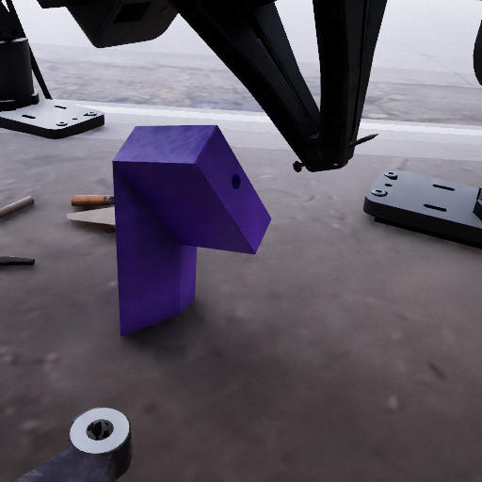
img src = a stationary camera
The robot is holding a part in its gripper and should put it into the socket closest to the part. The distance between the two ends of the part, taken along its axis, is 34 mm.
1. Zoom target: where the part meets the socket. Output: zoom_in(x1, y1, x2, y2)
zoom_in(190, 50, 400, 260)
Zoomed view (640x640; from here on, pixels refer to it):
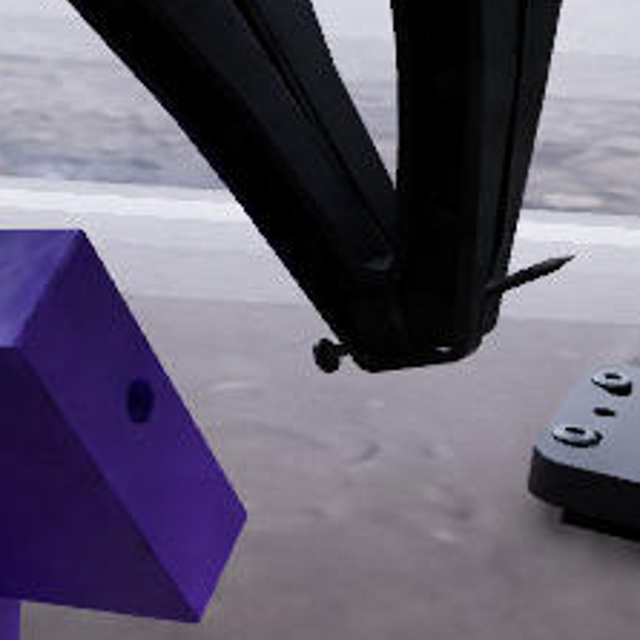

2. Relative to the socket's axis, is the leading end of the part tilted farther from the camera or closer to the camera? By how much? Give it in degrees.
farther, 11 degrees

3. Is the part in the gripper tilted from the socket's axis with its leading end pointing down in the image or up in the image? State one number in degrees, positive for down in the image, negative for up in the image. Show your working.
Leading end at [324, 356]
30 mm back along its center line: [544, 268]
If it were straight, that would be at [575, 365]
The difference has a component of 93.6 px up in the image
At about 9.65 px/mm, that's 93.6 / 9.65 = 9.7 mm
Its tail end leans asin(9.7 / 30) = 19° that way, so its leading end points down in the image
=> 19

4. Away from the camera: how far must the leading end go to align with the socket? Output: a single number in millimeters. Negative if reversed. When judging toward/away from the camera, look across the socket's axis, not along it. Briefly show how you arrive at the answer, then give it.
Leading end at [324, 356], socket at [140, 400]
Gap along the axis ≈ 22.2 mm
Pushed straight in, it lands at [164, 351]
Its miss has a component of 22.1 px farther from the camera
Scale that way ≈ 4.49 px/mm
Offset = 22.1 / 4.49 = 4.9 mm
=> -4.9

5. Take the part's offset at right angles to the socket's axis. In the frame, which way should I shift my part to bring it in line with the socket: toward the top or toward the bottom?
bottom

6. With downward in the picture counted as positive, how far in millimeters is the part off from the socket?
-6.1 mm
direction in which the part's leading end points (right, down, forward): [-0.69, 0.21, 0.70]
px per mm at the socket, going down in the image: 8.3
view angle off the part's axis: 54 degrees
